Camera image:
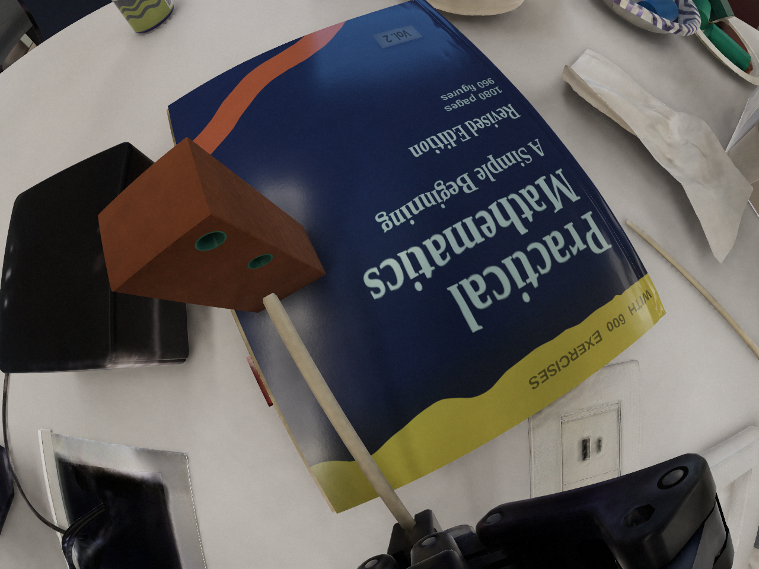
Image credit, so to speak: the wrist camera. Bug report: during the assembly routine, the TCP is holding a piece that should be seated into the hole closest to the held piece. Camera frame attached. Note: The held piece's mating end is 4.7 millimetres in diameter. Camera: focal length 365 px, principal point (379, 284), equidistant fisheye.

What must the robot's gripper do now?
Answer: Tilt the piece's back end 4° left and 17° to the near side, pivoting on its leading end. Move the piece 2 mm right and 5 mm to the far side. Then push it straight in.
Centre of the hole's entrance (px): (260, 261)
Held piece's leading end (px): (268, 295)
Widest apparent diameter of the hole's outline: 24 px
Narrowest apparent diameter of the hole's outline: 9 px
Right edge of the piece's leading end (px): (274, 291)
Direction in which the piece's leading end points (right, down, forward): [-0.45, -0.89, -0.11]
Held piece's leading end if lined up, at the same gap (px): (275, 297)
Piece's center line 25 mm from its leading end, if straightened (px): (306, 377)
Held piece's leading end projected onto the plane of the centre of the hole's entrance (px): (252, 258)
